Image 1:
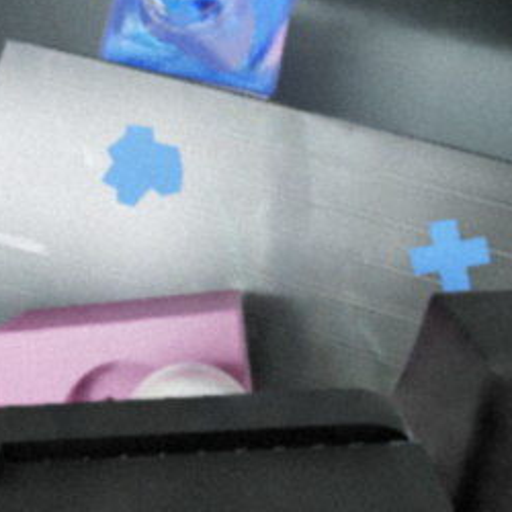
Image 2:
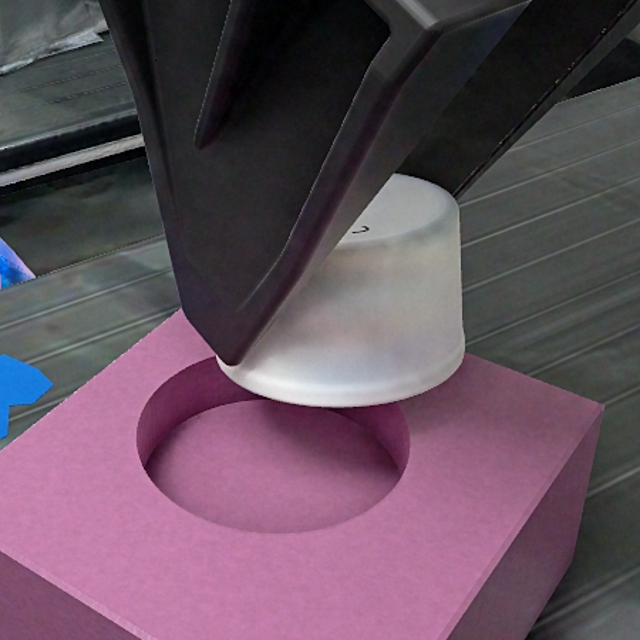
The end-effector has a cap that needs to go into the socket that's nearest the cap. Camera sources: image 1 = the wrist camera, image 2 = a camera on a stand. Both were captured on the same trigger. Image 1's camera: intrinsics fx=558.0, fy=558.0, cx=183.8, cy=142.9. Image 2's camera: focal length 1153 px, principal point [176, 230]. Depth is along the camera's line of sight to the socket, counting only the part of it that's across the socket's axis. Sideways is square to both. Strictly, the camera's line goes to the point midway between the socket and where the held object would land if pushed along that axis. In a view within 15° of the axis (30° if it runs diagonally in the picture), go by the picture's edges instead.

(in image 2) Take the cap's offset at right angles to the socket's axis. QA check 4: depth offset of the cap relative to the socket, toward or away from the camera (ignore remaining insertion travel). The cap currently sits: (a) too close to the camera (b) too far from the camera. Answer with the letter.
b

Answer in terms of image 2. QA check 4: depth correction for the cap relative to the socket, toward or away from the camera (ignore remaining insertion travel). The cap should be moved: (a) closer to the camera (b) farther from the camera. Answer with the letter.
a

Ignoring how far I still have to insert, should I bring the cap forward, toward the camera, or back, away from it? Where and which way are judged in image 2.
I should bring it forward.

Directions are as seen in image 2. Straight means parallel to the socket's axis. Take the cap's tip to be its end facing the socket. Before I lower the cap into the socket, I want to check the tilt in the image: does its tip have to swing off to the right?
No

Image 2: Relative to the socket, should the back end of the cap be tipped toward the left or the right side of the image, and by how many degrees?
Toward the right side, 4 degrees

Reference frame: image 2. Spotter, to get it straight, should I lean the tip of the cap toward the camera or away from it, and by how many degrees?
Away from the camera, 12°

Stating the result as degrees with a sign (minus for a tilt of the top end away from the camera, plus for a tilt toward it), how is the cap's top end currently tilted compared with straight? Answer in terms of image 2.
-12°

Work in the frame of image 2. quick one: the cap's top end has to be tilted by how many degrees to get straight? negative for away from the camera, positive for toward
+12°

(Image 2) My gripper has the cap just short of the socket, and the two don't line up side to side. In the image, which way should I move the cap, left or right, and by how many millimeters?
Left, 10.2 mm

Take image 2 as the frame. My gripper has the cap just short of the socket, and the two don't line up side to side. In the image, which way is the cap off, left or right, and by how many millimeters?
Right, 10.2 mm

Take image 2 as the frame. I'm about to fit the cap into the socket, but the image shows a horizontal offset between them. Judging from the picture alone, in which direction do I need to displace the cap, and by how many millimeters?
Left, 10.2 mm.
